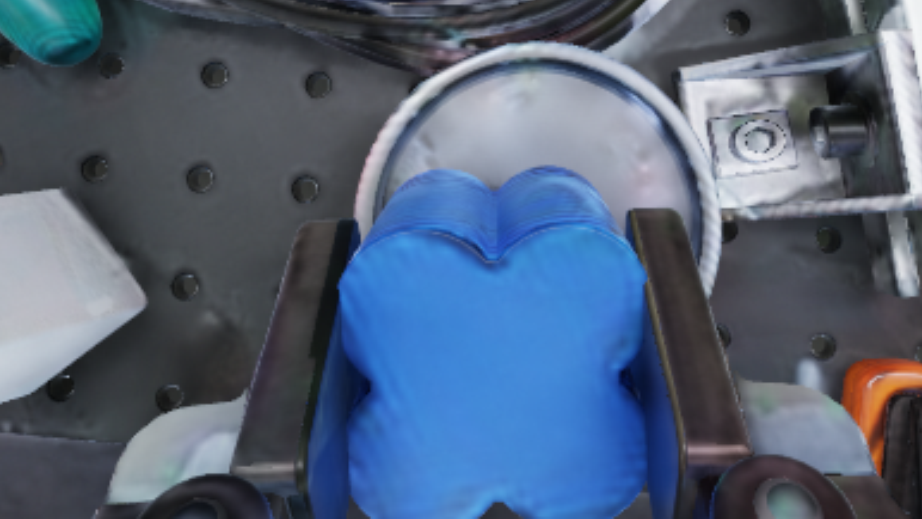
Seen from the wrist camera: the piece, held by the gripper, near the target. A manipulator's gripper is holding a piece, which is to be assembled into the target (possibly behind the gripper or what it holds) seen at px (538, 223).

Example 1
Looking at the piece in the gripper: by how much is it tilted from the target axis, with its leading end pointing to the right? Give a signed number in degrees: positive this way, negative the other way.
0
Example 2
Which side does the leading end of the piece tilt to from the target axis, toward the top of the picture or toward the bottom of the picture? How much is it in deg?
up, 10°
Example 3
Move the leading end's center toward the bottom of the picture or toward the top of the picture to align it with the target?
up
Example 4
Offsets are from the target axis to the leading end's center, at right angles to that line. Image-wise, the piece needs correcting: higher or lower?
Higher
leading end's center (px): (496, 277)
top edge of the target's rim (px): (537, 60)
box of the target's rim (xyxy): [374, 61, 701, 393]
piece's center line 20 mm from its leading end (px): (496, 321)
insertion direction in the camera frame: [-0.03, 0.11, 0.99]
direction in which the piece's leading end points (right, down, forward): [-0.02, -0.07, 1.00]
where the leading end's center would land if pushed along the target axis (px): (496, 272)
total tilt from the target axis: 10°
